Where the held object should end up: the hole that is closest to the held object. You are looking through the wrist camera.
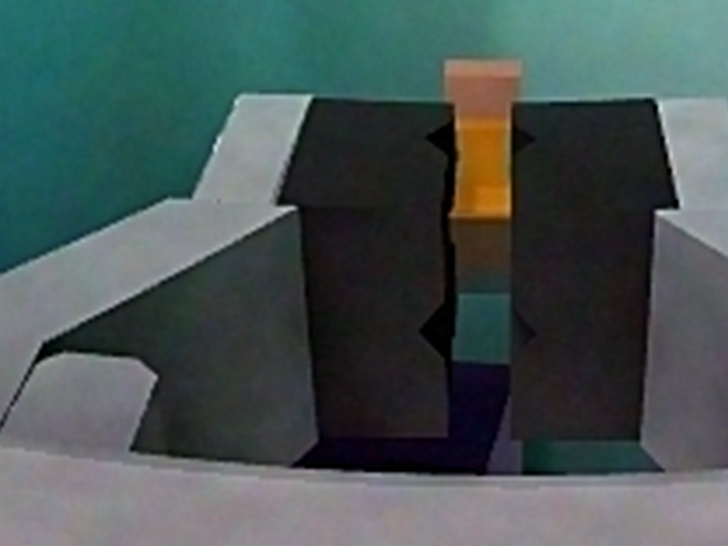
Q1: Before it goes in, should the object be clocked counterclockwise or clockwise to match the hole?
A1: clockwise
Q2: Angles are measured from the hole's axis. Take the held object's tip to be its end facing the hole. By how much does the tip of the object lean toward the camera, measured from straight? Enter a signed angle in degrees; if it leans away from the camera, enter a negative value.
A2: -12.3°
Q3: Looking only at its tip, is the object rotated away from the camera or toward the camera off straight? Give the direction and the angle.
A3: Away from the camera, 12.3°
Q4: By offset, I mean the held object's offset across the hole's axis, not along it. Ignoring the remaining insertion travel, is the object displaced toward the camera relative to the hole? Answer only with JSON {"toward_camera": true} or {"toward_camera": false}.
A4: {"toward_camera": false}
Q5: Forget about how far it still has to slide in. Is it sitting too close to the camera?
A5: No
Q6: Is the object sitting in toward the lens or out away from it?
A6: out
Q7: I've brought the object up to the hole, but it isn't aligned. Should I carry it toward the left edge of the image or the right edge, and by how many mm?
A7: The left edge, 7.0 mm
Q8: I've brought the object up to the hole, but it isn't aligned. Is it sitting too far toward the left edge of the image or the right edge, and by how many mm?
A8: The right edge, 7.0 mm
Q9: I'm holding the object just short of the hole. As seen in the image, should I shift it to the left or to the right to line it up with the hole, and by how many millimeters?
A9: To the left, 7.0 mm
